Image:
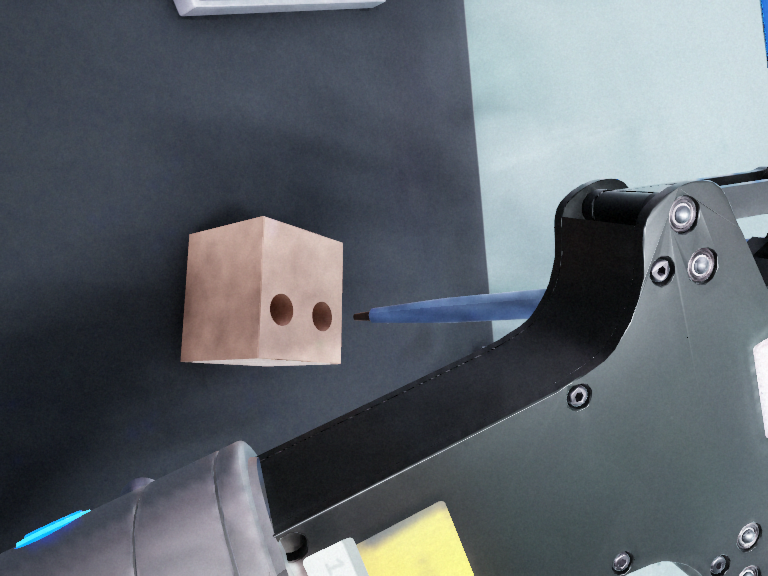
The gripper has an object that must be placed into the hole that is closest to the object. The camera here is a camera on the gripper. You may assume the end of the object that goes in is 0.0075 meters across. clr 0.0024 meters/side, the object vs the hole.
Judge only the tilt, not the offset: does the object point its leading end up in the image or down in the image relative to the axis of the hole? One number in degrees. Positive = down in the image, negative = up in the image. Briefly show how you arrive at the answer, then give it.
Leading end at [355, 317]
50 mm back along its center line: [471, 308]
If it were straight, that would be at [472, 306]
The difference has a component of 2.1 px down in the image
At about 2.97 px/mm, that's 2.1 / 2.97 = 0.7 mm
Its back end leans asin(0.7 / 50) = 1° that way, so its leading end points up in the image
So: -1
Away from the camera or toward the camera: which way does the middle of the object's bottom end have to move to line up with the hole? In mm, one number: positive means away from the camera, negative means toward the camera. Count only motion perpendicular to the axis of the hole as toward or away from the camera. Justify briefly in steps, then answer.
Leading end at [355, 317], hole at [322, 316]
Gap along the axis ≈ 18.9 mm
Pushed straight in, it lands at [318, 320]
Its miss has a component of 3.9 px toward the camera
Scale that way ≈ 1.62 px/mm
Offset = 3.9 / 1.62 = 2.4 mm
So: 2.4
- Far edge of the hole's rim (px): [331, 315]
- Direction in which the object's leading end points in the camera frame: [-0.81, 0.09, 0.58]
